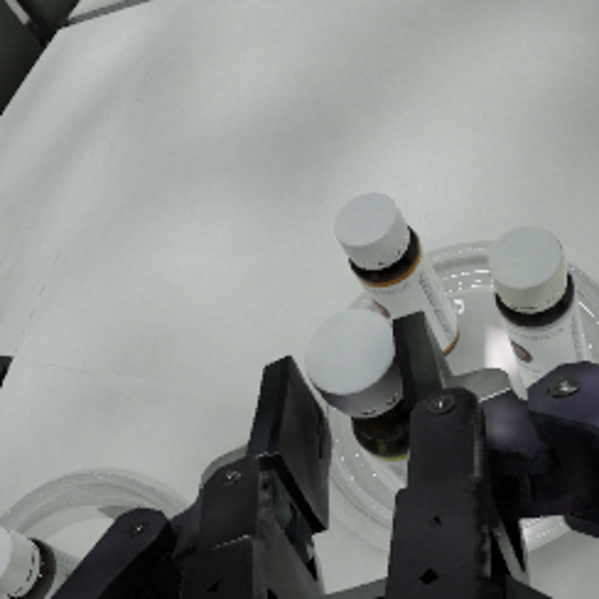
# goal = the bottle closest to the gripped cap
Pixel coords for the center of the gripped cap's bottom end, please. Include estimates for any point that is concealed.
(368, 377)
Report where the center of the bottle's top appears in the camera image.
(380, 403)
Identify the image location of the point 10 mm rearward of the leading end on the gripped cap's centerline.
(354, 357)
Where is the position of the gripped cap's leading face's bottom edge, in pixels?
(367, 418)
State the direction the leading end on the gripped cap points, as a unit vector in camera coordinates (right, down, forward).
[0.29, 0.51, 0.81]
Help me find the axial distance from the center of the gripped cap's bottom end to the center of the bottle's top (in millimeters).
29
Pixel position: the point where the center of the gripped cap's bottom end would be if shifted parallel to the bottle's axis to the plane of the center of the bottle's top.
(404, 424)
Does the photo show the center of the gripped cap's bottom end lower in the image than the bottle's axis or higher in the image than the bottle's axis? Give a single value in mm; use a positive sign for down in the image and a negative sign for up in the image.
+7
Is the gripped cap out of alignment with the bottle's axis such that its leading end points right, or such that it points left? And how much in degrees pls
2 degrees left
